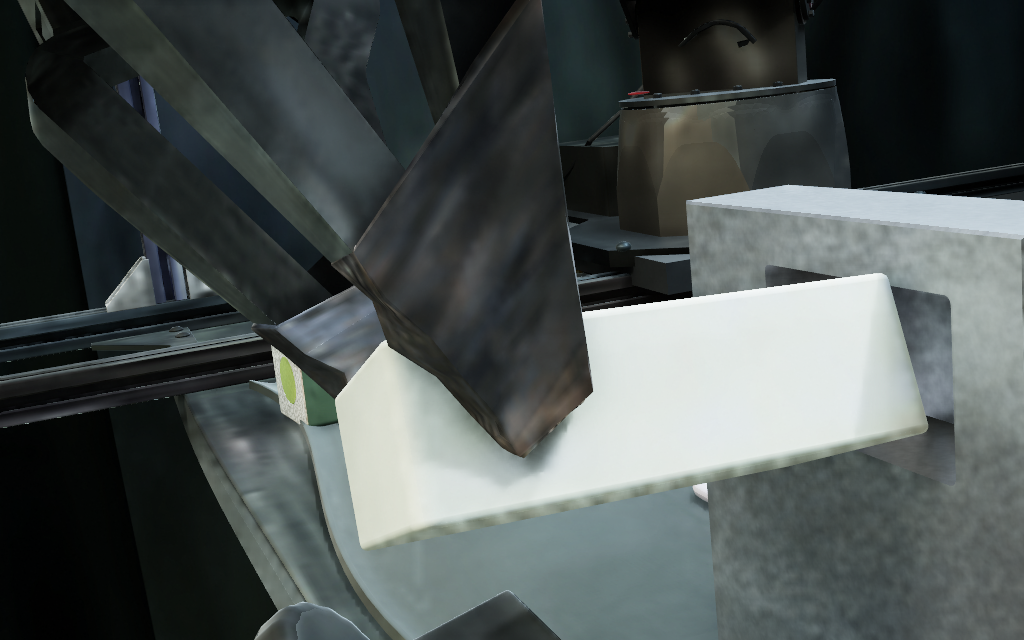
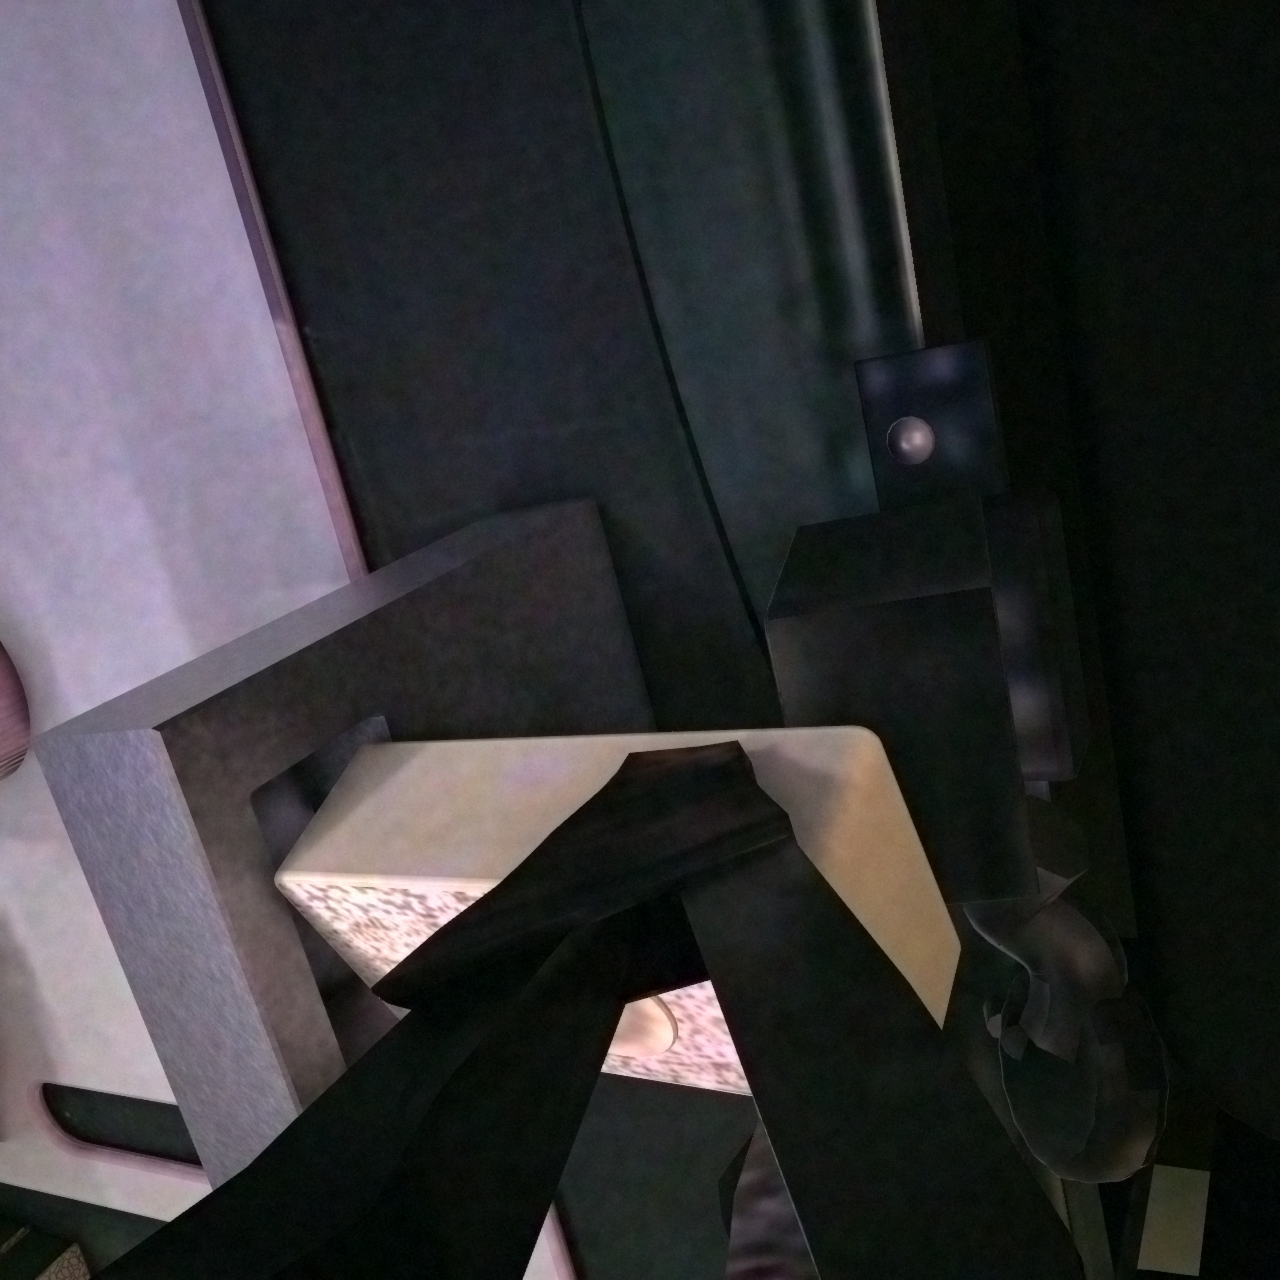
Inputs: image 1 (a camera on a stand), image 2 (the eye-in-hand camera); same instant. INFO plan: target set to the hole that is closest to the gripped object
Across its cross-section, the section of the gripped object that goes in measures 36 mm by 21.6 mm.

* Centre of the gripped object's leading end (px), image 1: (836, 376)
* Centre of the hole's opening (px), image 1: (851, 365)
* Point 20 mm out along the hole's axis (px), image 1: (733, 392)
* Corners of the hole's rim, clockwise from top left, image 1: (764, 263), (950, 296), (956, 488), (774, 419)
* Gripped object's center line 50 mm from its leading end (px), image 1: (517, 430)
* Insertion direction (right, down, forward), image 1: [0.92, -0.17, 0.36]
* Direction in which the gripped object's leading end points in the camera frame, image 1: [0.92, -0.12, 0.37]
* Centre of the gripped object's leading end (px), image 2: (388, 895)
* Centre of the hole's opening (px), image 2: (367, 890)
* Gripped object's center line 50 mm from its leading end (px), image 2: (727, 912)
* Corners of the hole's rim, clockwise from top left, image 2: (247, 794), (381, 708), (467, 970), (353, 1085)
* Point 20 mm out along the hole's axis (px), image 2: (493, 891)
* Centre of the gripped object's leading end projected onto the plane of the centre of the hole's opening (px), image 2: (379, 895)
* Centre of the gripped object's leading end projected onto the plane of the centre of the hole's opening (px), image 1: (844, 374)

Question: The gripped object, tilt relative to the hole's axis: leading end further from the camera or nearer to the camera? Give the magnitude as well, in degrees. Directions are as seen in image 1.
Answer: Further, 1°

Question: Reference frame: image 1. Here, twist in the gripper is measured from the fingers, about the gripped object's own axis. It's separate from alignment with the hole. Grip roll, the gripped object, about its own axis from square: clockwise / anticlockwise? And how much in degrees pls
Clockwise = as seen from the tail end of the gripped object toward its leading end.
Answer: Anticlockwise, 8°

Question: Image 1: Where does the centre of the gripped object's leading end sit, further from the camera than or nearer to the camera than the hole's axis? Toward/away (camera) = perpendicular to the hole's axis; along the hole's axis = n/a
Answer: Further

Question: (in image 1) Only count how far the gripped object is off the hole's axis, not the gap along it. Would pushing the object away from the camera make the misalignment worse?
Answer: Yes

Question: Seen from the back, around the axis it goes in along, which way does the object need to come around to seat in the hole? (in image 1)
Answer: Clockwise

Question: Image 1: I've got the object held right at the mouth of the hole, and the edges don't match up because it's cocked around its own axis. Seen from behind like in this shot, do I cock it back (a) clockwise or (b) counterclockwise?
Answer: a

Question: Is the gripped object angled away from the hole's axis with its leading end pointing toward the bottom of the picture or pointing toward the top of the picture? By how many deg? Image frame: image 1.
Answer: Down, 3°

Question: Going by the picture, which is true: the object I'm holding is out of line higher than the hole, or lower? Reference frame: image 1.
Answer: lower

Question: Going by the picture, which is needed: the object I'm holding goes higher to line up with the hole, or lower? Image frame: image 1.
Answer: higher
